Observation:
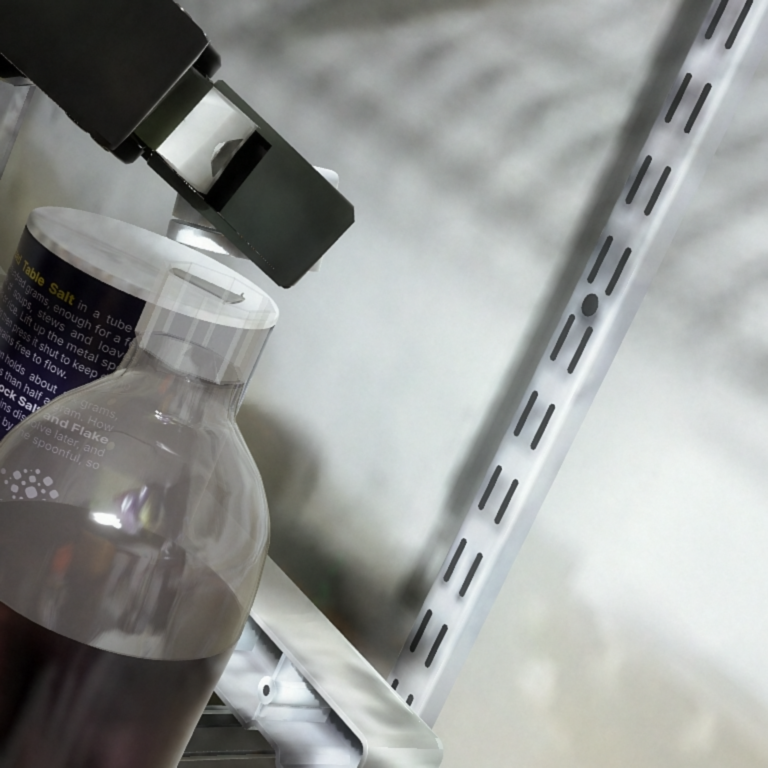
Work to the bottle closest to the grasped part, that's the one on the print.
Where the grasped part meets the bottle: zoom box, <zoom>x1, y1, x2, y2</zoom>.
<zoom>100, 140, 370, 410</zoom>
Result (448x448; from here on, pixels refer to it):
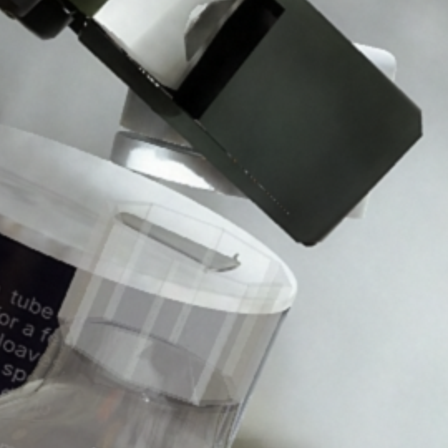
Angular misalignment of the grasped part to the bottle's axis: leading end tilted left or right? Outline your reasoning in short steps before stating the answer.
Leading end at (237,190)
10 mm back along its center line: (254,110)
If it were straight, that would be at (268,116)
The difference has a component of 14.7 px left
At about 8.26 px/mm, that's 14.7 / 8.26 = 1.8 mm
Its upper end leans asin(1.8 / 10) = 10° that way, so its leading end points right
Answer: Right
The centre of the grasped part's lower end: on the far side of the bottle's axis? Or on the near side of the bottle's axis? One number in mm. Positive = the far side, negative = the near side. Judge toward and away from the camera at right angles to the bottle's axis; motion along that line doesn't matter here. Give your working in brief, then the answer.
Leading end at (237,190), bottle at (199,242)
Gap along the axis ≈ 12.3 mm
Pushed straight on, it lands at (199,280)
Its miss has a component of 35.0 px to the near side
Scale that way ≈ 2.02 px/mm
Offset = 35.0 / 2.02 = 17.3 mm
Answer: -17.3
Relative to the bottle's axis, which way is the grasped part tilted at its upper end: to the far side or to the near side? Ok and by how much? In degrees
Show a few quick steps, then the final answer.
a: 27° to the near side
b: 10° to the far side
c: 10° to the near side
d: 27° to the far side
If it were straight, the grasped part would be seen about 77° from end-on
It's seen about 87° from end-on
Its upper end leans 87 - 77 = 10° to the far side, so its leading end points to the near side
Answer: b
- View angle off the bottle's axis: 76°
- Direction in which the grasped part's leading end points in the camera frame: [-0.22, 0.97, 0.11]
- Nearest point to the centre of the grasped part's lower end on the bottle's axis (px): (235,156)
